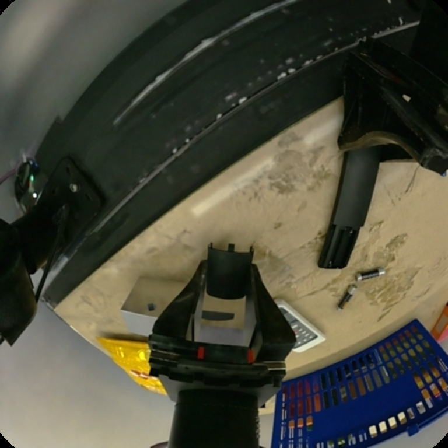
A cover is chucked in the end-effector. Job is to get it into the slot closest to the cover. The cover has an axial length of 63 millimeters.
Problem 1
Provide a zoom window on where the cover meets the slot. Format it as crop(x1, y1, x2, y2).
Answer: crop(180, 230, 290, 340)
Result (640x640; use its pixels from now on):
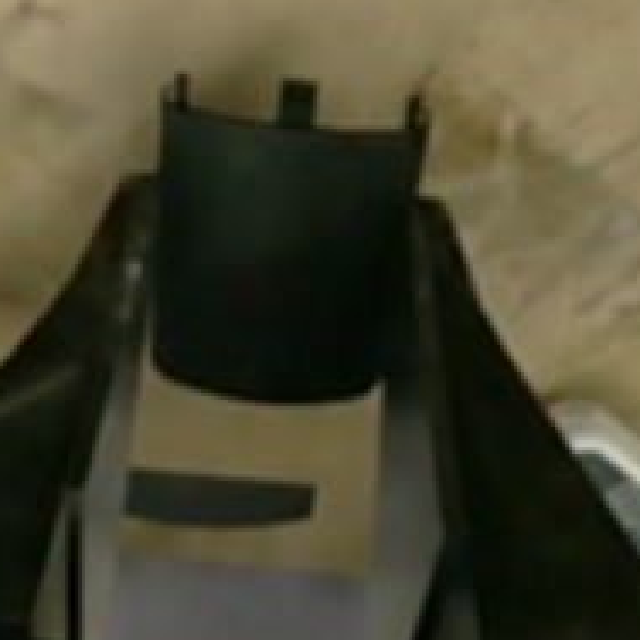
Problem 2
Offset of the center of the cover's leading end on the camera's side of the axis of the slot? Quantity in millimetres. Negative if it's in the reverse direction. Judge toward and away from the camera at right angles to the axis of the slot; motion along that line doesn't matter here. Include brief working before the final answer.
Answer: Leading end at (262, 391), slot at (192, 500)
Gap along the axis ≈ 20.4 mm
Pushed straight in, it lands at (254, 470)
Its miss has a component of 34.2 px farther from the camera
Scale that way ≈ 4.27 px/mm
Offset = 34.2 / 4.27 = 8.0 mm
=> -8.0
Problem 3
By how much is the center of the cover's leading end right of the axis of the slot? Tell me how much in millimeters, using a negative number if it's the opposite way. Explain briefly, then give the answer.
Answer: Leading end at (262, 391), slot at (192, 500)
Gap along the axis ≈ 20.4 mm
Pushed straight in, it lands at (254, 470)
Its miss has a component of 60.5 px right
Scale that way ≈ 5.78 px/mm
Offset = 60.5 / 5.78 = 10.5 mm
=> 10.5
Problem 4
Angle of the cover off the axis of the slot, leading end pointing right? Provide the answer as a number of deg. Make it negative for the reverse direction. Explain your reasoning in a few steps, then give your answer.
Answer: Leading end at (262, 391)
50 mm back along its center line: (291, 150)
If it were straight, that would be at (285, 146)
The difference has a component of 6.7 px right
At about 7.06 px/mm, that's 6.7 / 7.06 = 0.9 mm
Its rear end leans asin(0.9 / 50) = 1° that way, so its leading end points left
=> -1
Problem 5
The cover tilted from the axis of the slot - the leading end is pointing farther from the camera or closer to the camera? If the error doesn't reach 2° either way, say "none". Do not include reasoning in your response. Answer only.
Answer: none
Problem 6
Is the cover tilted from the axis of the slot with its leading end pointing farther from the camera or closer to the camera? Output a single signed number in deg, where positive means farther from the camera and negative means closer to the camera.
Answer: 1
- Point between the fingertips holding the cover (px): (279, 247)
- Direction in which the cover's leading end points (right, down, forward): [-0.08, 0.89, 0.45]
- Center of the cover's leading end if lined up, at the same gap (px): (195, 421)
